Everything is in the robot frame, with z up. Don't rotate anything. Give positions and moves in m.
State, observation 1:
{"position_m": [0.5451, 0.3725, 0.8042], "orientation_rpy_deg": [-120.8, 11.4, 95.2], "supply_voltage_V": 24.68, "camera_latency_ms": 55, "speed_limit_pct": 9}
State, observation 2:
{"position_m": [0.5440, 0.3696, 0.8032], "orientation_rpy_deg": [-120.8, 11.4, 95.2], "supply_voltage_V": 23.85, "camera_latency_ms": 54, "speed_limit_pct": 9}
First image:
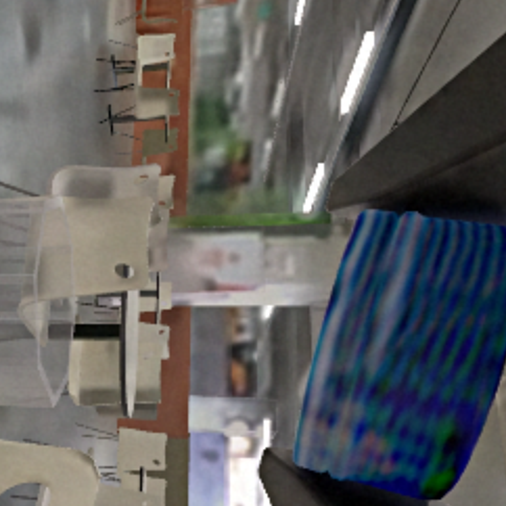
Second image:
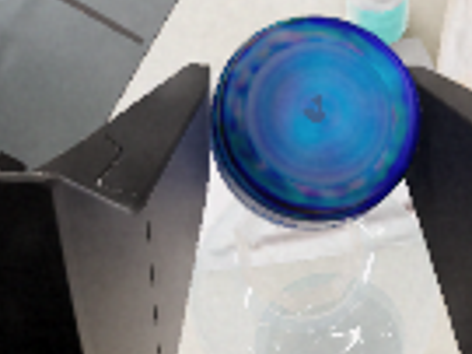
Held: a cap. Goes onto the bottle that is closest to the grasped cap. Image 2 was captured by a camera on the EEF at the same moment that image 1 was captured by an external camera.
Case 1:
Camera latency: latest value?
54 ms
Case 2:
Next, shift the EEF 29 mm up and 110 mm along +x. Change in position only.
[0.1100, 0.0000, 0.0290]
